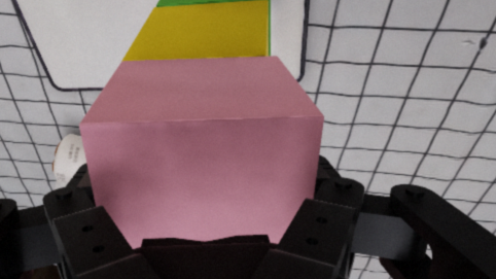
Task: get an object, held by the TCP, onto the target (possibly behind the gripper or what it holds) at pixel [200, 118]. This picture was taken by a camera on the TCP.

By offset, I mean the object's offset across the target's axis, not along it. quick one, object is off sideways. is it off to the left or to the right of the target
to the right
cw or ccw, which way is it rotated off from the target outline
cw
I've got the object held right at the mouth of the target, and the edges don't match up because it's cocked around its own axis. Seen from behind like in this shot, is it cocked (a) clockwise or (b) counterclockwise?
a
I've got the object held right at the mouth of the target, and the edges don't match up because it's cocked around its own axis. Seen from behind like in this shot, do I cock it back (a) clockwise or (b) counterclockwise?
b
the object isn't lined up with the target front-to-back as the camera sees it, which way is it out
forward, toward the camera
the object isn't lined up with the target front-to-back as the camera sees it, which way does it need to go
back, away from the camera
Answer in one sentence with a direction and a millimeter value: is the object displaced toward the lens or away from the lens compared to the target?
It is displaced 6.4 mm toward the lens.
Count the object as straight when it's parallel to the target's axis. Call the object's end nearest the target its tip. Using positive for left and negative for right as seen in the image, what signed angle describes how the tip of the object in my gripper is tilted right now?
6°
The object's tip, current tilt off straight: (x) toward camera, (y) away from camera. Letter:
y
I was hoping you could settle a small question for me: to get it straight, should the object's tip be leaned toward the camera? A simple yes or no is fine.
Yes
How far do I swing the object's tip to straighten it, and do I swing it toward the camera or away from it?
16°, toward the camera
